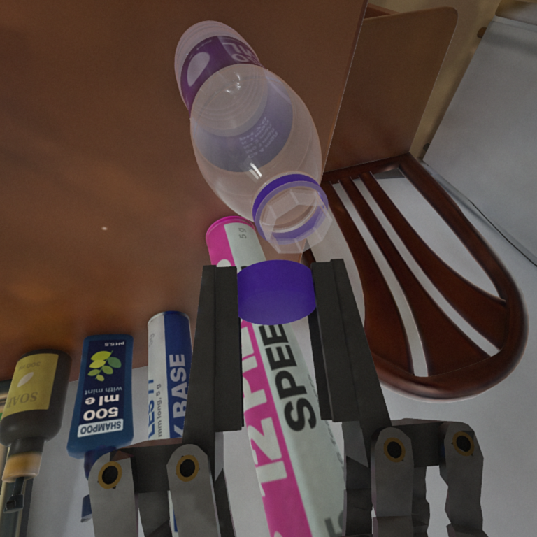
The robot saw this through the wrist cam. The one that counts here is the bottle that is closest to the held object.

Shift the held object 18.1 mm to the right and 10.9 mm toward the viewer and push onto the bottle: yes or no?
No. Tilt the held object's rear end 14° to the right and 4° toward the viewer, pivoting on its leading end. Then make that move, and guide it straight on.
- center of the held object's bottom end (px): (273, 282)
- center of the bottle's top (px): (299, 229)
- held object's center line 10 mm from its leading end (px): (275, 305)
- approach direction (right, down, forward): [-0.27, -0.72, 0.64]
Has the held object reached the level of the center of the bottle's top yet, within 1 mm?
no
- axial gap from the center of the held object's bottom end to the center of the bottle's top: 10.3 mm
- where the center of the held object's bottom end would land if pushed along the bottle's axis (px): (266, 264)
